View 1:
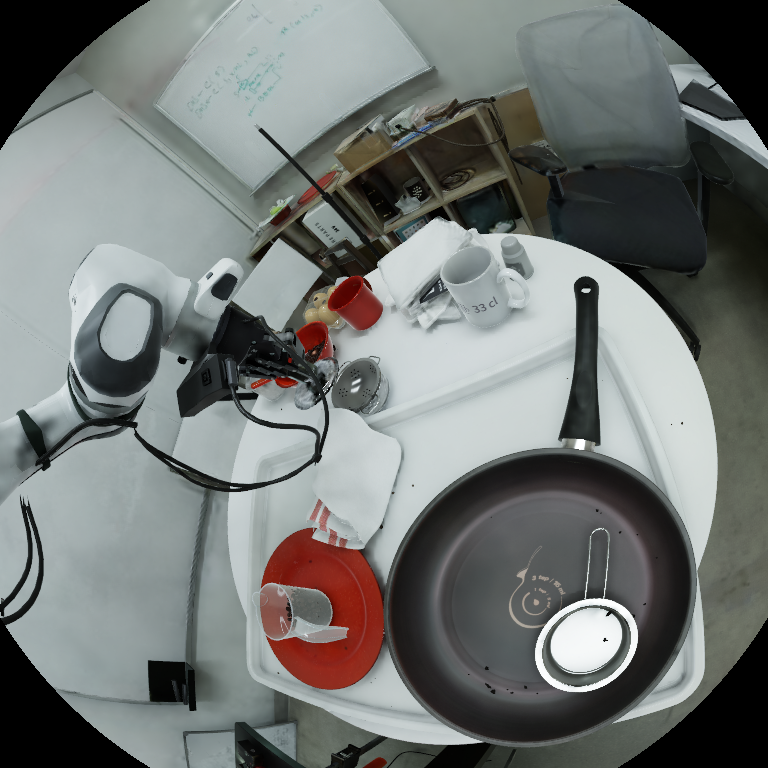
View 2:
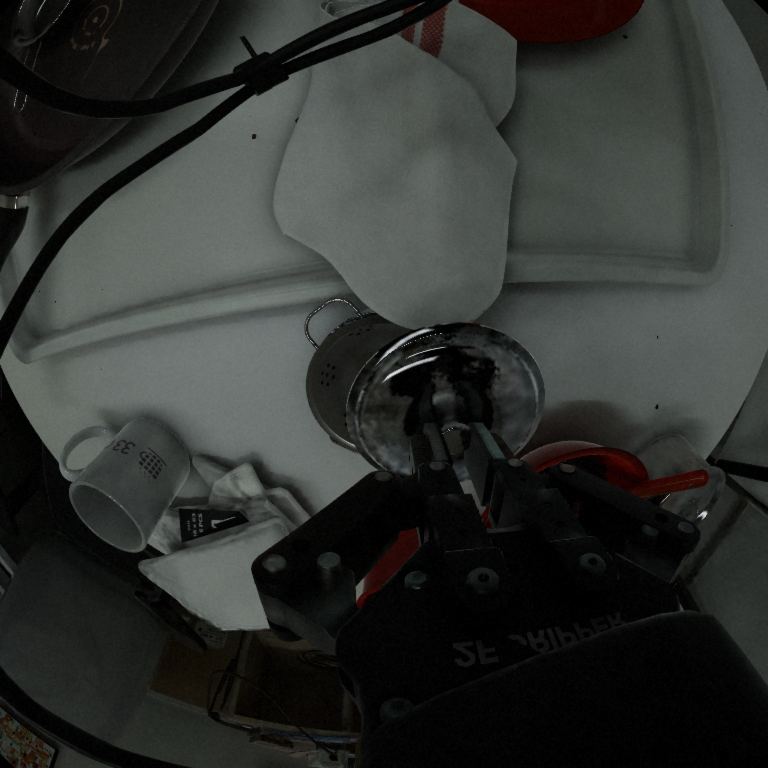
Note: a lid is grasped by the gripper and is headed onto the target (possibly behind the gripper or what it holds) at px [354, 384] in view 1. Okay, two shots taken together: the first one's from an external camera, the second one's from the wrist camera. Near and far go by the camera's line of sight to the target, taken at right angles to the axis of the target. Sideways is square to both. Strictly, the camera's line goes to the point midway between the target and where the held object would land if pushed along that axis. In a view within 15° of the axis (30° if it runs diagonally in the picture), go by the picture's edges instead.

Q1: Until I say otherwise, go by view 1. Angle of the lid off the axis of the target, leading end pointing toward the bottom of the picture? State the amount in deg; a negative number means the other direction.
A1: 3
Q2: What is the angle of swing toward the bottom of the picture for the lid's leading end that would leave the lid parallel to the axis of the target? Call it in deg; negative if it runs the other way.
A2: -3
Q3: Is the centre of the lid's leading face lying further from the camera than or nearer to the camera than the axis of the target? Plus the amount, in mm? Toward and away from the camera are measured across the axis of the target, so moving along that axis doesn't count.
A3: Further, 13.5 mm
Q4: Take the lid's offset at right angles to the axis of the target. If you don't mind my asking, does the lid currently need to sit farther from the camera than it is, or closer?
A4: closer
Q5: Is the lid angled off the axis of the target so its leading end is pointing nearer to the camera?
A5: Yes
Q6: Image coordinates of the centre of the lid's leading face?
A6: (315, 382)
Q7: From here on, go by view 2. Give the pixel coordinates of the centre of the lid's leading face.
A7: (448, 416)
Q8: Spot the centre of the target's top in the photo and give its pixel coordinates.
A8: (385, 393)
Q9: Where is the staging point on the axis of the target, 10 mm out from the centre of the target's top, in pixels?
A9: (384, 401)
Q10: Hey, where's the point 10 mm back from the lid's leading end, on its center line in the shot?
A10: (452, 429)
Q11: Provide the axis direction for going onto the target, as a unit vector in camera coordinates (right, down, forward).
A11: [0.03, -0.45, 0.89]
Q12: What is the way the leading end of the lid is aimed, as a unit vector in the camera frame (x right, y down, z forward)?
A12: [-0.02, -0.54, 0.84]
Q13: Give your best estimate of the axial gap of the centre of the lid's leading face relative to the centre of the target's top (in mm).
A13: 53.1 mm
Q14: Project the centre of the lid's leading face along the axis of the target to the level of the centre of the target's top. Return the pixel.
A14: (437, 369)
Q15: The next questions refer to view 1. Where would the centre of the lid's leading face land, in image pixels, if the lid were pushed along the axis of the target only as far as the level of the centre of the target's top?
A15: (338, 397)
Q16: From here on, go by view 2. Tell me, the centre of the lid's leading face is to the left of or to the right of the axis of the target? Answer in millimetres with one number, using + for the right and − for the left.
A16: 33.1
